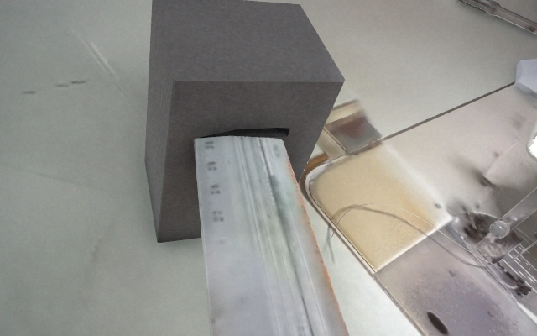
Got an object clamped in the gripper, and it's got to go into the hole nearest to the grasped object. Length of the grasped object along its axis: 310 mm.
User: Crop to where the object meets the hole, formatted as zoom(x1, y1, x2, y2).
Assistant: zoom(90, 6, 420, 336)
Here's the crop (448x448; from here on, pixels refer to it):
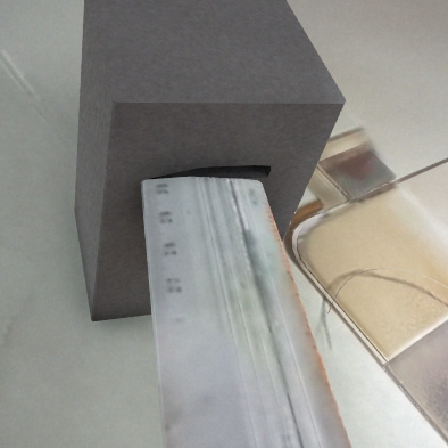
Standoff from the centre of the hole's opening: 3.5 mm
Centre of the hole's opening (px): [211, 173]
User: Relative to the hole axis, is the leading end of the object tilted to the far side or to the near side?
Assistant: Far side
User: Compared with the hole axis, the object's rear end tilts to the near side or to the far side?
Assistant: Near side
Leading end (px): [202, 180]
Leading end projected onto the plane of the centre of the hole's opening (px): [199, 169]
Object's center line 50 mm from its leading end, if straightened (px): [267, 371]
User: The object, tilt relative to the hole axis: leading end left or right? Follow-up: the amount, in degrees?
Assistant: Right, 4 deg
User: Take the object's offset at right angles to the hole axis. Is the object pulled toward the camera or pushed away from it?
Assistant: pulled
